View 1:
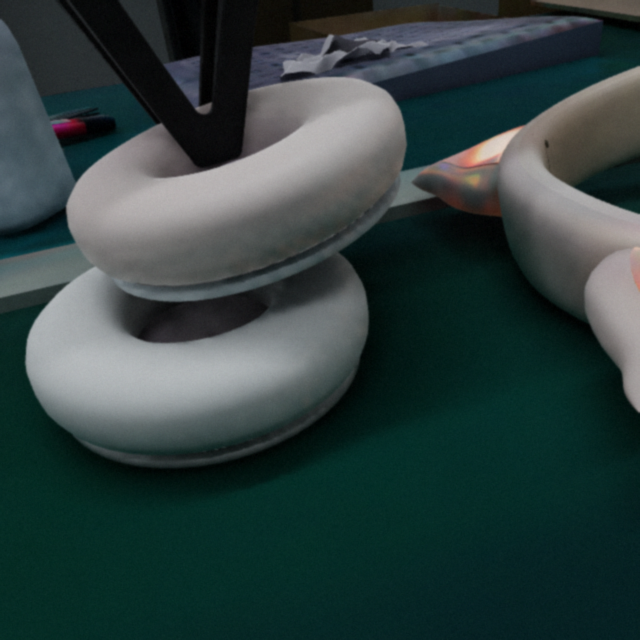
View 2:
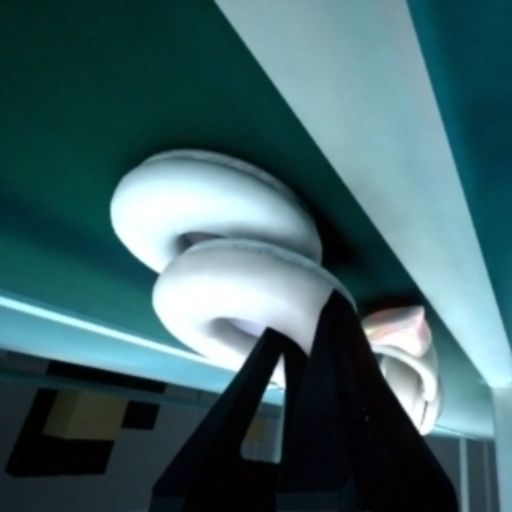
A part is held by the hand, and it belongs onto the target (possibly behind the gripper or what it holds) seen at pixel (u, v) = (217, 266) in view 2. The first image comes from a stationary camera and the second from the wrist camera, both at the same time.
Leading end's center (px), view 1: (253, 215)
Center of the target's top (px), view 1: (192, 289)
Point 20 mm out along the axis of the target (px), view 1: (176, 222)
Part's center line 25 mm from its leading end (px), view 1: (223, 134)
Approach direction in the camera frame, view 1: [0.10, 0.84, 0.53]
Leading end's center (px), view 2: (269, 302)
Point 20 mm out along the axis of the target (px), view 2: (207, 304)
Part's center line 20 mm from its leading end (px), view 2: (257, 337)
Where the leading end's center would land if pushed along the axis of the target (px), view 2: (273, 282)
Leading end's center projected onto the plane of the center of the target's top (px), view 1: (259, 248)
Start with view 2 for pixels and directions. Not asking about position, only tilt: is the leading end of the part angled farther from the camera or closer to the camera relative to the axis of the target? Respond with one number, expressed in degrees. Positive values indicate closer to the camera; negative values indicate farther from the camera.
-7
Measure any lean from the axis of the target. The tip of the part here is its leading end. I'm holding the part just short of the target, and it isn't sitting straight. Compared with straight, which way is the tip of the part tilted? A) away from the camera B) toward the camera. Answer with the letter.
A
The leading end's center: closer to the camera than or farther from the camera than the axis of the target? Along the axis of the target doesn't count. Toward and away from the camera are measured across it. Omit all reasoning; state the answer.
Farther
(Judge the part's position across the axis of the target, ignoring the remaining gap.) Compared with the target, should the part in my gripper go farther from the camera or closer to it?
It should go closer to the camera.
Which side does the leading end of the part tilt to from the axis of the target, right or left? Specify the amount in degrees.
Right, 7°
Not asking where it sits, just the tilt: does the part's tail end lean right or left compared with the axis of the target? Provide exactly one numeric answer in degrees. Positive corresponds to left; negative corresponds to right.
7
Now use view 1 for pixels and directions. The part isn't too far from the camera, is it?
Yes, it is.
